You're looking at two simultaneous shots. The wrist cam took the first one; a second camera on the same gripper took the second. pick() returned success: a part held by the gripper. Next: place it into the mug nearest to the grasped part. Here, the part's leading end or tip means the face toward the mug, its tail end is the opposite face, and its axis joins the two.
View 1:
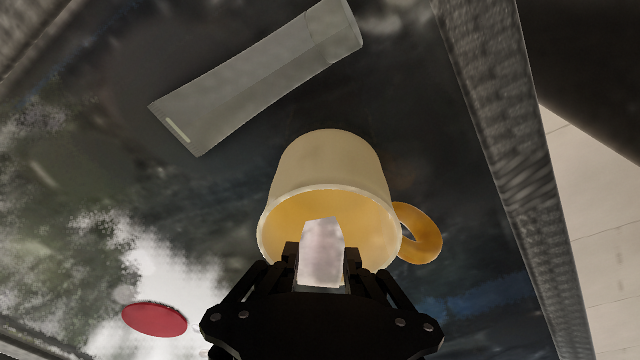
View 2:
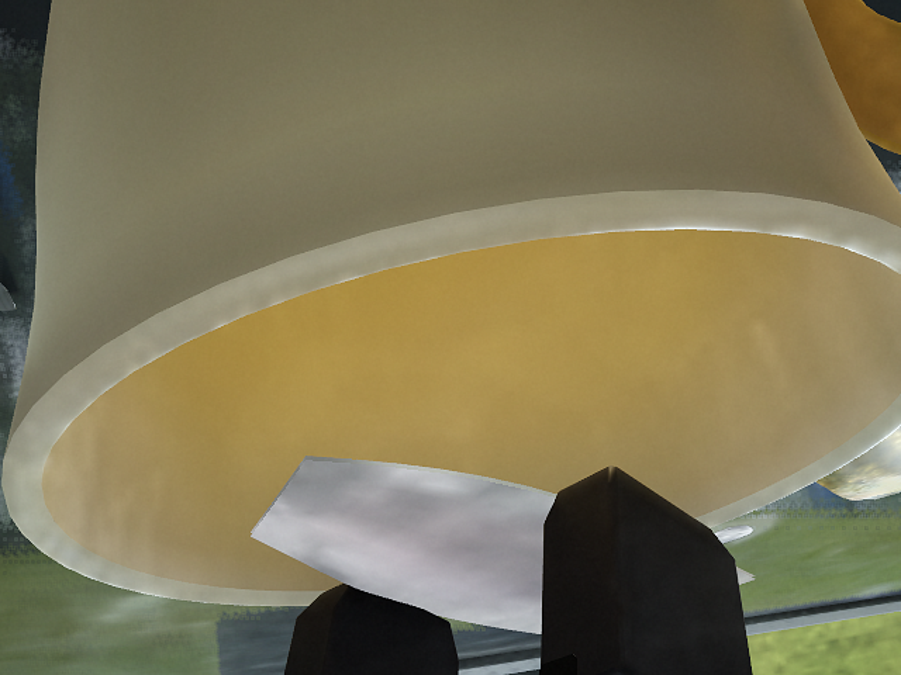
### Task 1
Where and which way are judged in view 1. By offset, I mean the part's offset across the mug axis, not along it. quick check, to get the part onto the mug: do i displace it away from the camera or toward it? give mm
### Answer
away from the camera, 1 mm

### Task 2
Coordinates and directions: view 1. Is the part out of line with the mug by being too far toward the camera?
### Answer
Yes

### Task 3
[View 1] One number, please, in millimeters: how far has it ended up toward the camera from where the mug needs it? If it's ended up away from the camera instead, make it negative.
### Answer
+1 mm

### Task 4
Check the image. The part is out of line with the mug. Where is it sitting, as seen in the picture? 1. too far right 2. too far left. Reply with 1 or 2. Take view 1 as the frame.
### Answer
2

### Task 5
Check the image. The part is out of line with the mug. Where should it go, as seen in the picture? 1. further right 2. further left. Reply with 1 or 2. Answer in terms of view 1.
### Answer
1

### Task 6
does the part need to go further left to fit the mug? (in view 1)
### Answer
no

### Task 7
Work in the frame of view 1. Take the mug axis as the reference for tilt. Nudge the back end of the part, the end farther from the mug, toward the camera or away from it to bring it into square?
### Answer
Away from it

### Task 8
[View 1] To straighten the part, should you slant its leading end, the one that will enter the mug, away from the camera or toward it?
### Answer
toward
